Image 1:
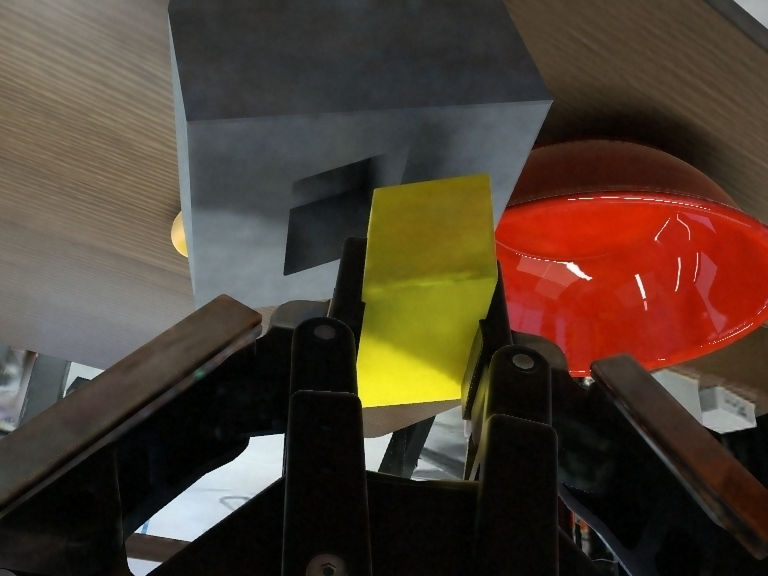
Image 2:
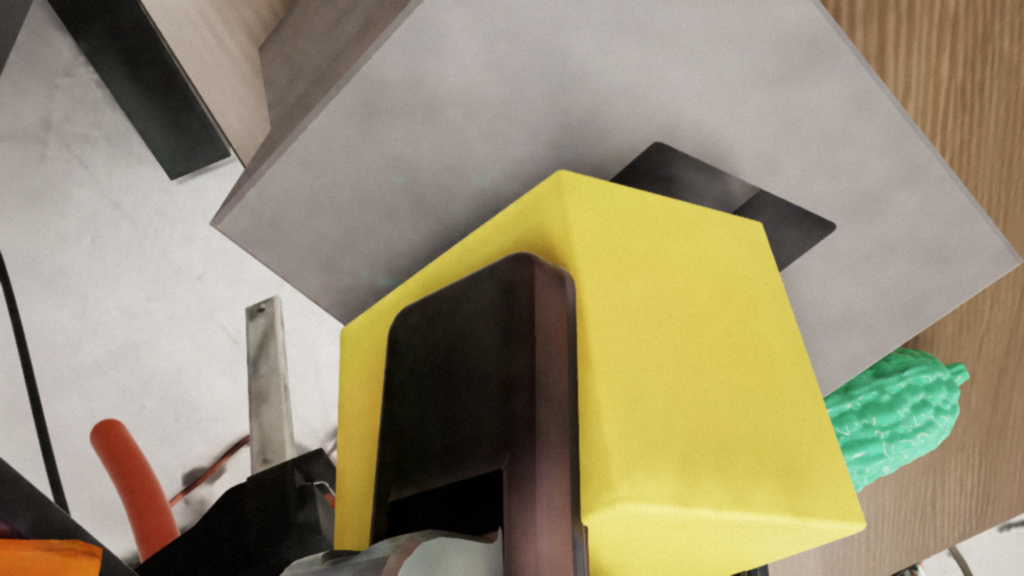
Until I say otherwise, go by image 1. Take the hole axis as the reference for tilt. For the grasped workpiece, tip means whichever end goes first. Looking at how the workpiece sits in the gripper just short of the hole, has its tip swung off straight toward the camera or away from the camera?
Its tip has swung 19° away from the camera.
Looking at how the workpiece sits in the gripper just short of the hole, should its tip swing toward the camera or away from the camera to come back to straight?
Its tip should swing 19° toward the camera.
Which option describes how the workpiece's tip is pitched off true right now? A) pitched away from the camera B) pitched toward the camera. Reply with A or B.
A
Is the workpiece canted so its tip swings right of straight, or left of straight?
Right
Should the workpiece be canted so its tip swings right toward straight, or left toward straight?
Left
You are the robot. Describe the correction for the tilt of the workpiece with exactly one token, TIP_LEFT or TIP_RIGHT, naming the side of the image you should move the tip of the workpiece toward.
TIP_LEFT
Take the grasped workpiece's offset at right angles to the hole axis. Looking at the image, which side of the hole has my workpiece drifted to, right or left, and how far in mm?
Right, 17 mm
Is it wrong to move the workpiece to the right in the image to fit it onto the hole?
Yes
